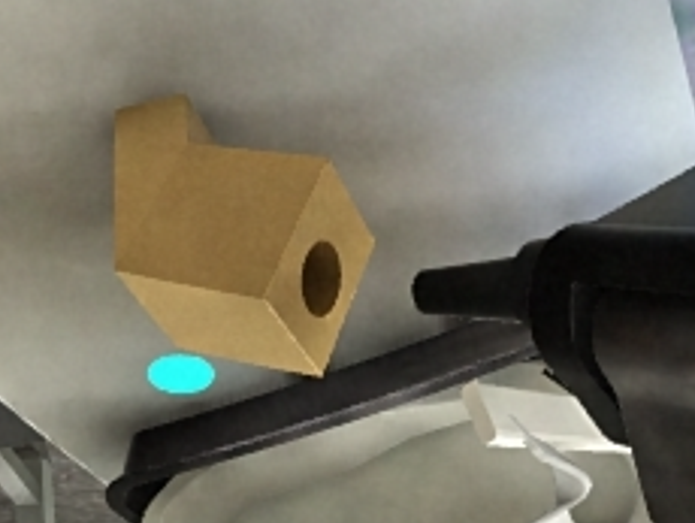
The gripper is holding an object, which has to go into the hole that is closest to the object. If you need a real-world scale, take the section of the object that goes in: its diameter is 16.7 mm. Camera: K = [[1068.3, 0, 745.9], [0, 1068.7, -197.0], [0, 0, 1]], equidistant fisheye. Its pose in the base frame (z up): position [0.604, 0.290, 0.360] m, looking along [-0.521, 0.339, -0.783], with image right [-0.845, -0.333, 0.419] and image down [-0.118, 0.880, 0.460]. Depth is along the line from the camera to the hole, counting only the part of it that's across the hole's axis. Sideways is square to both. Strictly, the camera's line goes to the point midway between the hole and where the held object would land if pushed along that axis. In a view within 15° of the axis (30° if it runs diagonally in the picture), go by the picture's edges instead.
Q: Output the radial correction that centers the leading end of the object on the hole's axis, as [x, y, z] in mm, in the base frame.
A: [-2.5, 2.5, -1.8]

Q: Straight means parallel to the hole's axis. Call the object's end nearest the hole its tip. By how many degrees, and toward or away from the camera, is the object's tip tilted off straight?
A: 16 degrees, away from the camera.

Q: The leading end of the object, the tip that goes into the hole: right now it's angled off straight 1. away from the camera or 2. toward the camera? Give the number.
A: 1

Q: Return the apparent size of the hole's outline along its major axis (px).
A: 77

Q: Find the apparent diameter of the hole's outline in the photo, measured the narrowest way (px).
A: 39

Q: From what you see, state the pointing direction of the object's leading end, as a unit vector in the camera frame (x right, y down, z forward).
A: [-0.91, 0.26, 0.32]

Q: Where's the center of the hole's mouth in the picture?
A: (321, 278)

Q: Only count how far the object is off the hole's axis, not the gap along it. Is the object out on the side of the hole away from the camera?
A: No

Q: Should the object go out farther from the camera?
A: Yes

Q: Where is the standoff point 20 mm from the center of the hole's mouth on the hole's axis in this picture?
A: (399, 288)

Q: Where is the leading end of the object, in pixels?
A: (426, 292)

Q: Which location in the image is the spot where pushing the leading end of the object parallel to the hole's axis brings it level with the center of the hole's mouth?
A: (313, 278)

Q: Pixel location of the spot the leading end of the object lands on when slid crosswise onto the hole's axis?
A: (434, 292)

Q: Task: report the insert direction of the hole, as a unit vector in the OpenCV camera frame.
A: [-0.99, 0.05, 0.13]

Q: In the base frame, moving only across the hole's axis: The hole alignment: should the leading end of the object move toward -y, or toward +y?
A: +y

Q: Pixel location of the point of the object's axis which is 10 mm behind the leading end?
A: (463, 291)

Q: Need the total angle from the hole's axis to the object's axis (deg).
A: 17
